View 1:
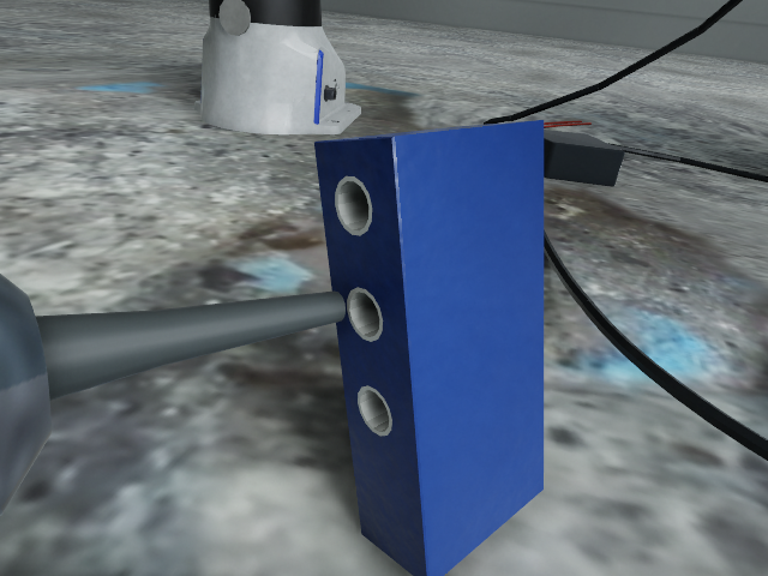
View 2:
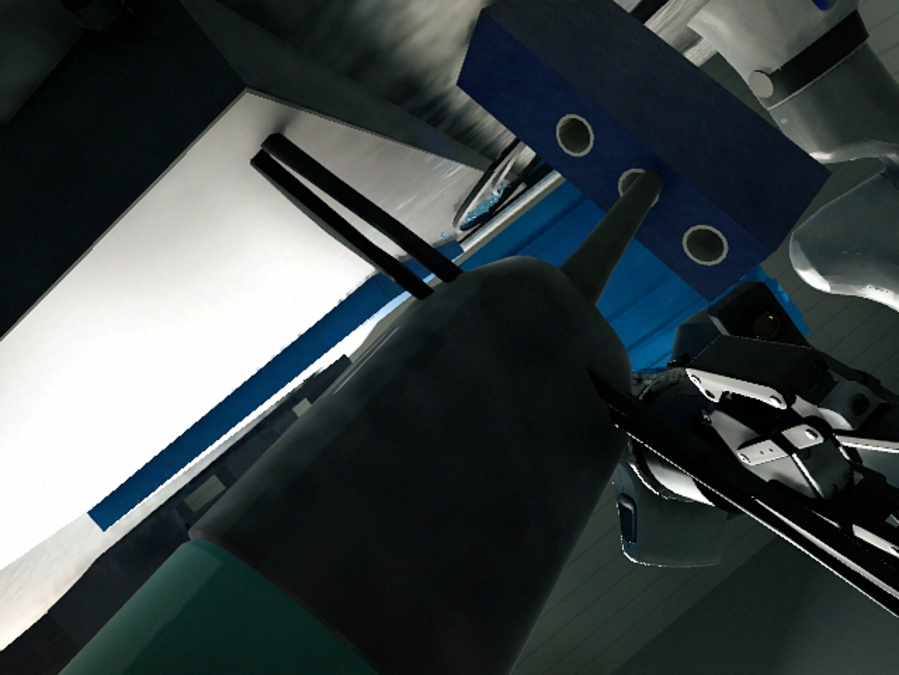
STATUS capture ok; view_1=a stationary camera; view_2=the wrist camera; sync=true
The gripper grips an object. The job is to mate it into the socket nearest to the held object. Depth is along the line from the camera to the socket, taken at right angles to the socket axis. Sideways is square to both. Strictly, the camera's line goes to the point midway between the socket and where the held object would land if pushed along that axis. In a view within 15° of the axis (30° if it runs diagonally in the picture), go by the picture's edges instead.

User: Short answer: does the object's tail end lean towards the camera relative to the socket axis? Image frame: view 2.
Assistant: yes
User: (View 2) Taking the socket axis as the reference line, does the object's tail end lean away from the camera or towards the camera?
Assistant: towards
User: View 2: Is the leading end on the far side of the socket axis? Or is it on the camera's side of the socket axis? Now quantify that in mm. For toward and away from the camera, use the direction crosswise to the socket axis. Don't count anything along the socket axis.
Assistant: camera's side, 6.7 mm
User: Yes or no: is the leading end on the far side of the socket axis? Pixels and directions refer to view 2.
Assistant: no
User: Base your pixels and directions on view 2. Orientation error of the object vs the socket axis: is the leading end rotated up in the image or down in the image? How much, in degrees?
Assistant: up, 7°
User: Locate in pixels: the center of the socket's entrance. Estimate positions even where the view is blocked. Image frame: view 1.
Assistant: (364, 314)
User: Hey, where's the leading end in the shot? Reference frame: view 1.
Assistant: (336, 306)
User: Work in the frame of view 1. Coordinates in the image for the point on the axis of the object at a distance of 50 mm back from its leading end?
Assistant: (113, 346)
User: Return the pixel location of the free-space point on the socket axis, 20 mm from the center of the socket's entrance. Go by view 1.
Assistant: (292, 341)
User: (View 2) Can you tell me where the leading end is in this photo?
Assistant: (649, 182)
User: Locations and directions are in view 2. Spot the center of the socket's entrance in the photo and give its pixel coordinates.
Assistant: (638, 189)
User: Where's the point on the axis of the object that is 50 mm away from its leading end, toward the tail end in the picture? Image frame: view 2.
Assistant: (578, 282)
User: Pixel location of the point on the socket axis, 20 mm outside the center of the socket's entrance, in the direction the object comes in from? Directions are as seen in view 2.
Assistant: (605, 219)
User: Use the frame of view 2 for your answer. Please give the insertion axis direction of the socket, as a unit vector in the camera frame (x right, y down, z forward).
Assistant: [0.64, -0.57, 0.51]
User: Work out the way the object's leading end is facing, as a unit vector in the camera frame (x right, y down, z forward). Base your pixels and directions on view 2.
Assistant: [0.54, -0.64, 0.55]
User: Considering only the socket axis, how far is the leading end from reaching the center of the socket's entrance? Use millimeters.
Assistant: 3.2 mm
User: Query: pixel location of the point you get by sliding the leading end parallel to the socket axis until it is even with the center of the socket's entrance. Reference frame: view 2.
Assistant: (654, 178)
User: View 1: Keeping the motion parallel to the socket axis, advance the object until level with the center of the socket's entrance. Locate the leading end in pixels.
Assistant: (346, 302)
